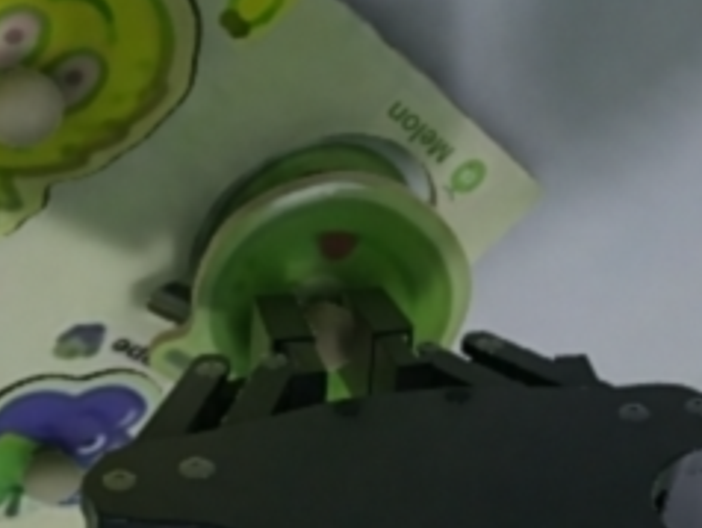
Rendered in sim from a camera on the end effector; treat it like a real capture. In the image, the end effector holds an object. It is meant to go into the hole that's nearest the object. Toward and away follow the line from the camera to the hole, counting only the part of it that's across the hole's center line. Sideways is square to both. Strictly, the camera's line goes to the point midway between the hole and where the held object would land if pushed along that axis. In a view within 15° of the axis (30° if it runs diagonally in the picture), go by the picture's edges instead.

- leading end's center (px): (309, 322)
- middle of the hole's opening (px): (295, 264)
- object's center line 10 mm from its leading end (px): (320, 352)
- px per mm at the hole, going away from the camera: 3.1
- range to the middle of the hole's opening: 22.0 cm
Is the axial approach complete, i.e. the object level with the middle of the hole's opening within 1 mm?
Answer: no
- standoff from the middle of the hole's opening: 17.3 mm
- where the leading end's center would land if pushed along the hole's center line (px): (277, 261)
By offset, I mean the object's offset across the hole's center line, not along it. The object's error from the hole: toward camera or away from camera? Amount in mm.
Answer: Toward camera, 3.5 mm.
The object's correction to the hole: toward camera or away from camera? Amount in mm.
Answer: Away from camera, 3.5 mm.
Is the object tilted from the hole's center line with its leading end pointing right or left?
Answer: right
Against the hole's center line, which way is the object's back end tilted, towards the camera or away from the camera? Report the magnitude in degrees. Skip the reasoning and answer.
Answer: 16.7° towards
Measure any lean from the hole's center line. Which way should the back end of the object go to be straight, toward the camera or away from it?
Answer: Away from the camera, by 16.7°.
